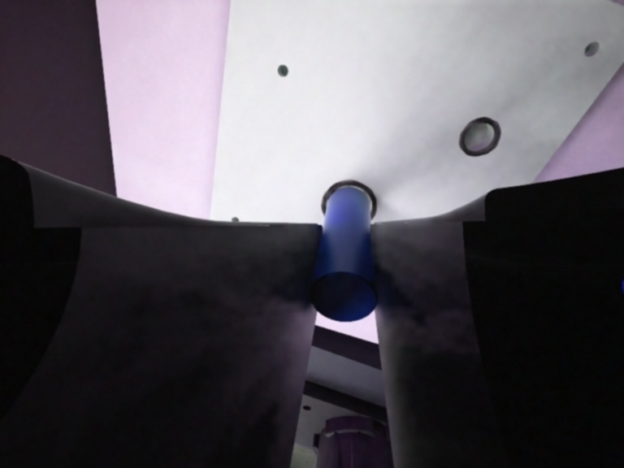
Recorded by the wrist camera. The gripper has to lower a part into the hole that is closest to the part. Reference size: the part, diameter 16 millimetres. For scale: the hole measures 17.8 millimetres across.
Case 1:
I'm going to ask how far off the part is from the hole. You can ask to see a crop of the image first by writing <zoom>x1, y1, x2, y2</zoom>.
<zoom>250, 150, 420, 320</zoom>
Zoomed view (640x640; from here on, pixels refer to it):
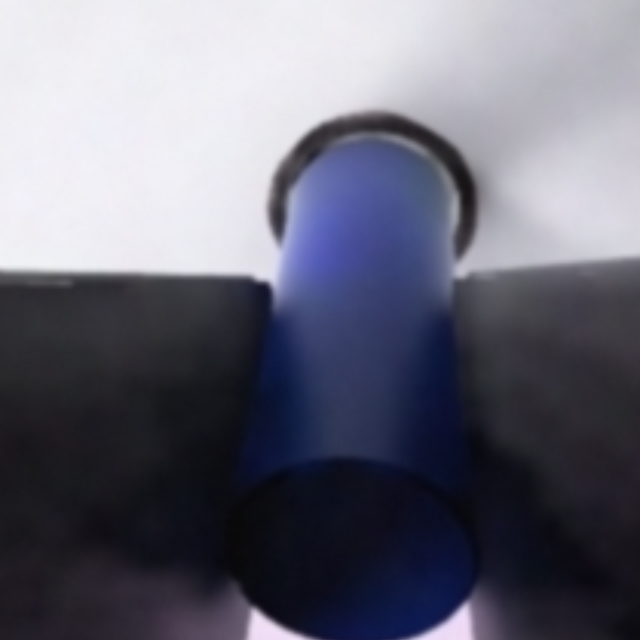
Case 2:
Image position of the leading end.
(369, 210)
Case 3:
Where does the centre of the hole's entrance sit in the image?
(371, 213)
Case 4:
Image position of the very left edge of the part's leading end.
(290, 207)
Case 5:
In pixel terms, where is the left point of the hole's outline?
(285, 209)
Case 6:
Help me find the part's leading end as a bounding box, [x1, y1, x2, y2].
[290, 136, 449, 279]
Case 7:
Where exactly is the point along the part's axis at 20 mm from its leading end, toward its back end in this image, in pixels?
(363, 313)
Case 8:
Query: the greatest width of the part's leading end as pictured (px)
159 px
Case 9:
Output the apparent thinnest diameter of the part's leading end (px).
142 px
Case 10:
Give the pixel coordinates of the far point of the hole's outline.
(367, 288)
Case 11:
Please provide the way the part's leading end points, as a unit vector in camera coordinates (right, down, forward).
[0.13, -0.52, 0.84]
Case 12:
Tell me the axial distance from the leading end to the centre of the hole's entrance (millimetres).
3.7 mm
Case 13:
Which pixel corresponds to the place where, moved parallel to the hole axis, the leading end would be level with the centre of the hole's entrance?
(370, 194)
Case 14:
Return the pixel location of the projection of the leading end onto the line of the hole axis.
(370, 229)
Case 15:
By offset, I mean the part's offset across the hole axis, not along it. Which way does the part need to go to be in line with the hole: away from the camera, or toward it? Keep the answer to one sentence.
It needs to go away from the camera.
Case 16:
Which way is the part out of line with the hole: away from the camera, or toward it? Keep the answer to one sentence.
It is out of line toward the camera.
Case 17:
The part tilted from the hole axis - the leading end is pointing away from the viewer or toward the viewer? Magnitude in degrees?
0°
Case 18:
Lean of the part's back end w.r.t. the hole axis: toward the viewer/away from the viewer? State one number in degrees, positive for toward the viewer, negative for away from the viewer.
0
